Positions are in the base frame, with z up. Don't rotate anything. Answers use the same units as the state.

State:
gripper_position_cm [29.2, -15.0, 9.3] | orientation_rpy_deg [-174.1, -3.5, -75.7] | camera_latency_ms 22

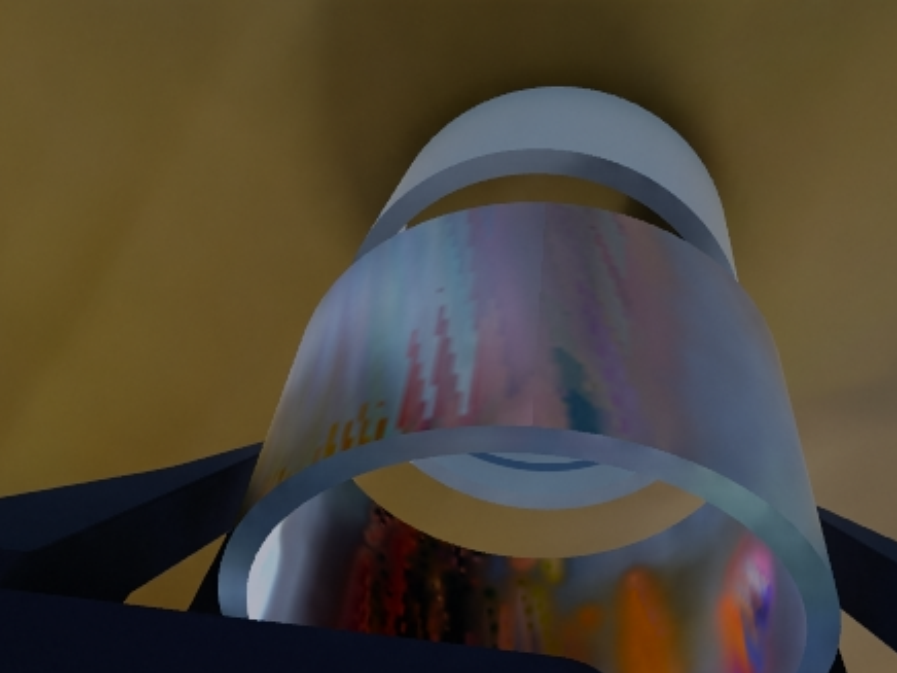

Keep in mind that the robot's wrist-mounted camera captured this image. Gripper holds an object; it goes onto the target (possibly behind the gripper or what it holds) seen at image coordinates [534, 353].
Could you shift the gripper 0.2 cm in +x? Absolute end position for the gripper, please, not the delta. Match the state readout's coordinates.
[29.4, -15.0, 9.3]
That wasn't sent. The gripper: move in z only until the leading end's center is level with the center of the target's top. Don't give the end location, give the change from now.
[0.0, 0.0, -3.5]
